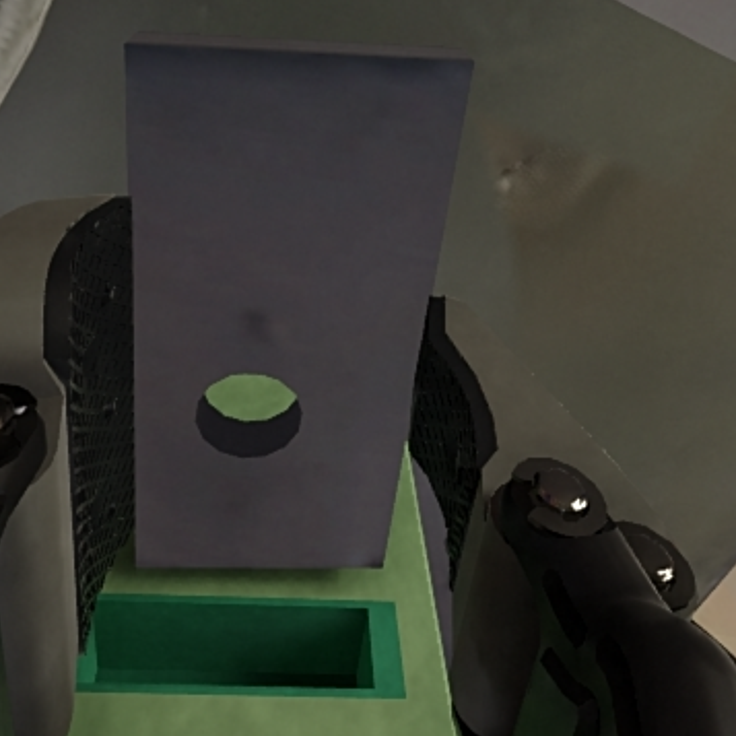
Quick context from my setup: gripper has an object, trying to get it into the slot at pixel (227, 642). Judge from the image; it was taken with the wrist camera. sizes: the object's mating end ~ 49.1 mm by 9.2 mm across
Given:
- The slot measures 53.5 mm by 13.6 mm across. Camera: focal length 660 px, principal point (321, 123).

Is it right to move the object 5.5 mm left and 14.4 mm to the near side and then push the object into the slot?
No. Swing the object's rear end 3° to the near side, pivoting on its leading end. Then make that move, and slide it straight in.
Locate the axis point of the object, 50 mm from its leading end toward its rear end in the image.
(270, 340)
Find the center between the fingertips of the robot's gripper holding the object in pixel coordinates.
(280, 310)
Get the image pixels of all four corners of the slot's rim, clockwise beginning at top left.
(91, 600), (368, 607), (374, 689), (68, 682)
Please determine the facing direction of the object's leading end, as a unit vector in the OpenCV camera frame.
[-0.06, 0.94, 0.33]
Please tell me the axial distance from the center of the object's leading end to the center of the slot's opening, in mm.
5.7 mm
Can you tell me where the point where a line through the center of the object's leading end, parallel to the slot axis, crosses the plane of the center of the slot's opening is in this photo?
(260, 564)
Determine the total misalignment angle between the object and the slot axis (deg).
3°
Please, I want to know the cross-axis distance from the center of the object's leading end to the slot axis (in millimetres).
15.4 mm
